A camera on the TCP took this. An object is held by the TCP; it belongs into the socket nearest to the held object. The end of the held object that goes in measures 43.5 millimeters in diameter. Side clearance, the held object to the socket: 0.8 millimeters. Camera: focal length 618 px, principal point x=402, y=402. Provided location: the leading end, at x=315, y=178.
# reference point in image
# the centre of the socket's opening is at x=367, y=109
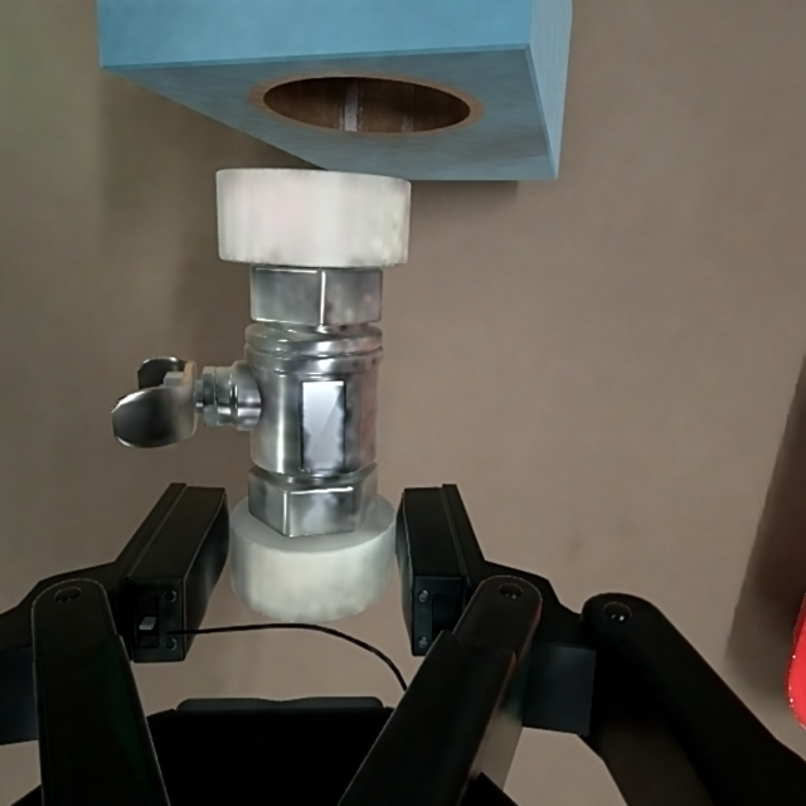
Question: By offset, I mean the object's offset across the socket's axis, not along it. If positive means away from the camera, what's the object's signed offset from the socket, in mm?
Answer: +3 mm
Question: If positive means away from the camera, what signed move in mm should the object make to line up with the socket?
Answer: -3 mm
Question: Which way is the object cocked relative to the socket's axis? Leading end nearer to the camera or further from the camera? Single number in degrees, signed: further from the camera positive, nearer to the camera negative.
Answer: -4
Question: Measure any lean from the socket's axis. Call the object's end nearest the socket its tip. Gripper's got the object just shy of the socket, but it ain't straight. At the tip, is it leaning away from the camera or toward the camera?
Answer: Toward
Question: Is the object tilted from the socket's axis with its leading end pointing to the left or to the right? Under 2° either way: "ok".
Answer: ok
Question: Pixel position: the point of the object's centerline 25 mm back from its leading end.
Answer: x=315, y=288
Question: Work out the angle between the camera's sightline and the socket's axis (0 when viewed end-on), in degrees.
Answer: 76
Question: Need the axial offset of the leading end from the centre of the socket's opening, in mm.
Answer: 15
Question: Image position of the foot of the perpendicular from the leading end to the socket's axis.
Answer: x=365, y=179
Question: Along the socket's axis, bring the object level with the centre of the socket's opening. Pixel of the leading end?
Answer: x=316, y=109
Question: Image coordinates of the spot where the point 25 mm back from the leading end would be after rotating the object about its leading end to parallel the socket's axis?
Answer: x=314, y=289
